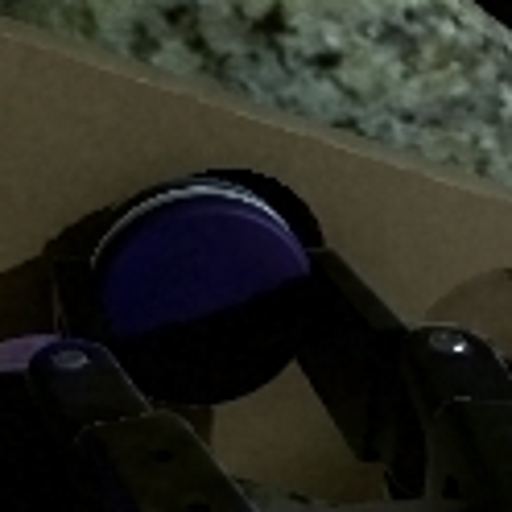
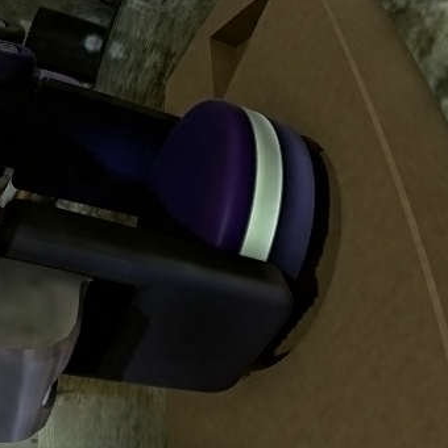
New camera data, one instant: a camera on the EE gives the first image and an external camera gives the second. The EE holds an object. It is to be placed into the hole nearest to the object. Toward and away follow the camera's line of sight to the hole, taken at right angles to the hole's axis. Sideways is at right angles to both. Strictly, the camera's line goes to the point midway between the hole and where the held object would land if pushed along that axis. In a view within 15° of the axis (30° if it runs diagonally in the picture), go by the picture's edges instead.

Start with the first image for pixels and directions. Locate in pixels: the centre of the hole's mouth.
(218, 272)
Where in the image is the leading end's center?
(187, 278)
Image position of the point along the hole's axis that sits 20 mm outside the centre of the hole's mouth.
(246, 319)
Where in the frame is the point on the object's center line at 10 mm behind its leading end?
(198, 300)
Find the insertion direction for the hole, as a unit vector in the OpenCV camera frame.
[-0.02, -0.34, 0.94]
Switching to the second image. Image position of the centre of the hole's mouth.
(258, 249)
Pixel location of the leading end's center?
(244, 230)
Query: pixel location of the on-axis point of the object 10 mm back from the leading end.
(193, 217)
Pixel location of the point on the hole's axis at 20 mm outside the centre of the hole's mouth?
(146, 221)
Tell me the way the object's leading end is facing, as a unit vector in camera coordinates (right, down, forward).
[0.85, 0.18, 0.50]
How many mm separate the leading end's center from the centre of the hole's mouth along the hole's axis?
1 mm
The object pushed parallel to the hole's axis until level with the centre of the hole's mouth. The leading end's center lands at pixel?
(247, 231)
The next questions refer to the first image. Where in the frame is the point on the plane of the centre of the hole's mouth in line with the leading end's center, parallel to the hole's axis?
(187, 276)
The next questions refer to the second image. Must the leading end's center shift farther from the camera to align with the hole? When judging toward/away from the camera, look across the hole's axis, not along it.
no
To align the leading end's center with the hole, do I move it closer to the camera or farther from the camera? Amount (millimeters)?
closer, 5 mm
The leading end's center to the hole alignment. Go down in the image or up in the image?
down
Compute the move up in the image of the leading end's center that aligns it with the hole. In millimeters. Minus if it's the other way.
-3
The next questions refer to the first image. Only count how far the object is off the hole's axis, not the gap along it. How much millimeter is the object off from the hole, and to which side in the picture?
6 mm to the left
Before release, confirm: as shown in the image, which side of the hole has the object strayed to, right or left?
Left
